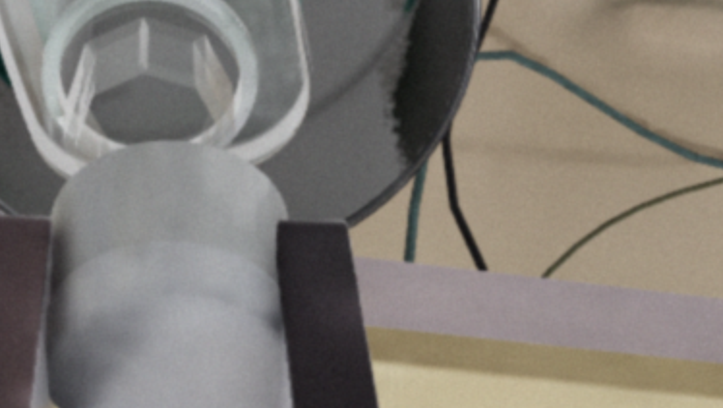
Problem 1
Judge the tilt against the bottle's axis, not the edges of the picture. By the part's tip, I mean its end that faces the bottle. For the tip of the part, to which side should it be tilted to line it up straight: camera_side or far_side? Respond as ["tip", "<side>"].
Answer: ["tip", "far_side"]

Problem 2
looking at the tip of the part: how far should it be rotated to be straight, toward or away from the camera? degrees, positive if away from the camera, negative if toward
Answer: +12°

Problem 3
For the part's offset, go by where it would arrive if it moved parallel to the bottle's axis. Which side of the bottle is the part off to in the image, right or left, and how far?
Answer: Right, 2.1 mm
